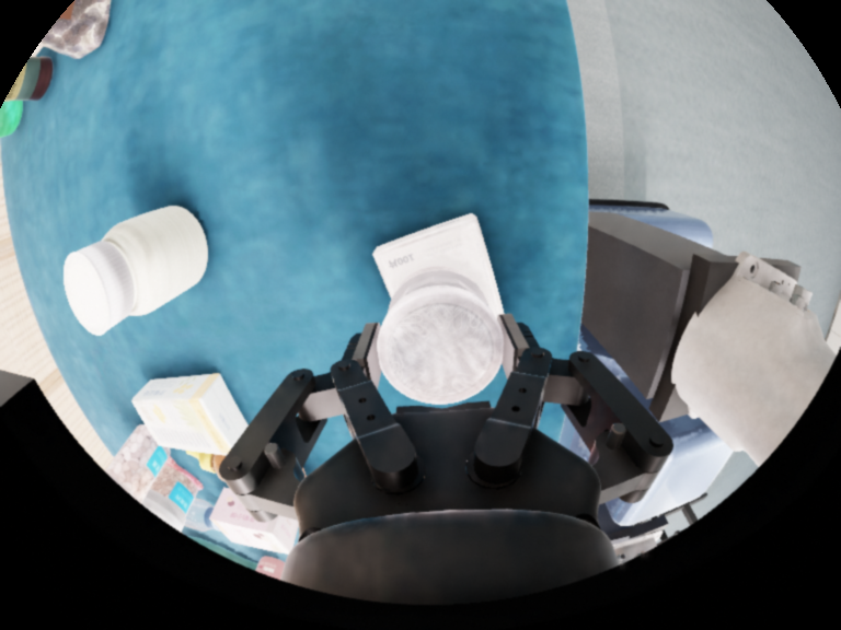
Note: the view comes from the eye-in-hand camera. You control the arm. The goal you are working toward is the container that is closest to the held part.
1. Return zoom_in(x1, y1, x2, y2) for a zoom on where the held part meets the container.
zoom_in(280, 220, 510, 450)
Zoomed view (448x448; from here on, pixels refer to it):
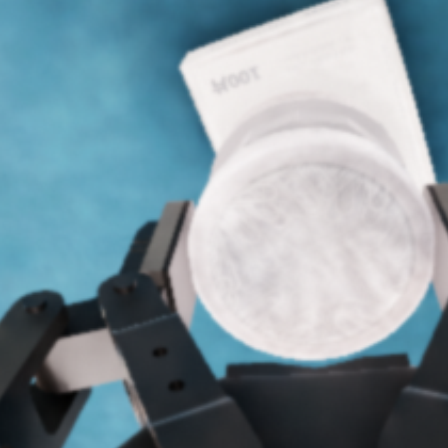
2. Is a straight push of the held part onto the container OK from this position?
Not yet. Tilt the held part's tail end 5 degrees to the far side, pivoting on its leading end. Move the held part 3 mm to the far side. Then guide it straight on.
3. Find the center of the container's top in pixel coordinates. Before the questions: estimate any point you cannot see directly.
(310, 207)
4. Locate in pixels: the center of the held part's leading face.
(311, 243)
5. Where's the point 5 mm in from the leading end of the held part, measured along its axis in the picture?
(312, 252)
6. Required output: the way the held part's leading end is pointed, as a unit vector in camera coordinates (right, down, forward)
[0.03, -0.36, 0.93]
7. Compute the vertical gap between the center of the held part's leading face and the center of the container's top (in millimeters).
25
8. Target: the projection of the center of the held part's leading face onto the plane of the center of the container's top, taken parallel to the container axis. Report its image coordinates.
(307, 199)
